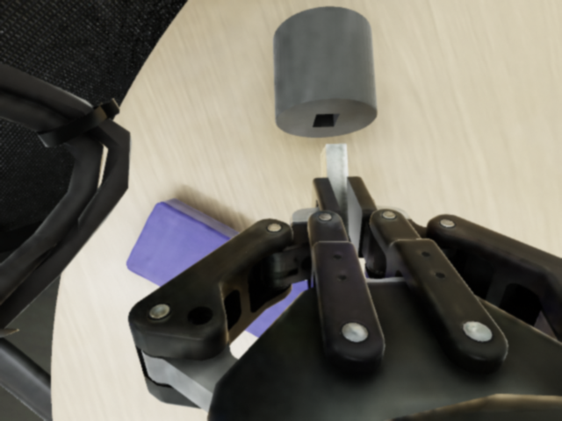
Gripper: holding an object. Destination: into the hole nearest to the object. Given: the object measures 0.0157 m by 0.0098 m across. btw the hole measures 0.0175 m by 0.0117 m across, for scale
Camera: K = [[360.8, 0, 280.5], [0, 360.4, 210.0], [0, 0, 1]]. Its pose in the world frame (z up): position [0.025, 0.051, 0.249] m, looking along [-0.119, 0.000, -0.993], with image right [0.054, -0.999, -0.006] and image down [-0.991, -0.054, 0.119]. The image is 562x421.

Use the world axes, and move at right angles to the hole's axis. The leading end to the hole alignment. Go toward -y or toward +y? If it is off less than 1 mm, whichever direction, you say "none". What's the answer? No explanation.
+y
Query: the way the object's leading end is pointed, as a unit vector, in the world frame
[0.96, 0.08, -0.26]
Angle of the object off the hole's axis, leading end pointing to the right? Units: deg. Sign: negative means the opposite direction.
0
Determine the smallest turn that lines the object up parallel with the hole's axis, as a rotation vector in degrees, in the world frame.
[0, 0, 0]
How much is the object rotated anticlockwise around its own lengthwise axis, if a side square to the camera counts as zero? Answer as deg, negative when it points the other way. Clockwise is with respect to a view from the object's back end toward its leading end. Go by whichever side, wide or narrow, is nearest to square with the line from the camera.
-12
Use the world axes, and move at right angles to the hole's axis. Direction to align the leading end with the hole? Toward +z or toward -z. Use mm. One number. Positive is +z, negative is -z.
-8
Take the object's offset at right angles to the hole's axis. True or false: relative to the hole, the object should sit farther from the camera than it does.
True
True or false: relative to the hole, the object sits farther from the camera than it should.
False
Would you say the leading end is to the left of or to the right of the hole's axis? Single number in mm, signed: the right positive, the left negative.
3
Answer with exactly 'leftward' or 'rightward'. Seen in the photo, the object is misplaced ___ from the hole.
rightward
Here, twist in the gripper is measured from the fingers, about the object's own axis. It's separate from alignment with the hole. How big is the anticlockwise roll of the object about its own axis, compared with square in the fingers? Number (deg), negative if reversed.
-2
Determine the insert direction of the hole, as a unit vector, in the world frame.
[0.96, 0.08, -0.26]
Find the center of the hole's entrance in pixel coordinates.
(325, 120)
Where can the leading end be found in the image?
(332, 148)
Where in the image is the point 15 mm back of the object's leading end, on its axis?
(334, 178)
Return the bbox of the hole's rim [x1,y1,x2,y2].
[312, 113, 339, 127]
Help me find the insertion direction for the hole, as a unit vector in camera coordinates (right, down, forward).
[-0.03, -0.99, 0.14]
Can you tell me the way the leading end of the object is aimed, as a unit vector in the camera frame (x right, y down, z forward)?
[-0.02, -0.99, 0.15]
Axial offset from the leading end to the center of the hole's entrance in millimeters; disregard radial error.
17 mm
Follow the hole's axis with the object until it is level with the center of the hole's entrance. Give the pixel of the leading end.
(331, 114)
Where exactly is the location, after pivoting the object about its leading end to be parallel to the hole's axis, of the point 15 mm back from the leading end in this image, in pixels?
(334, 178)
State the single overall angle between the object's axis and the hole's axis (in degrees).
0
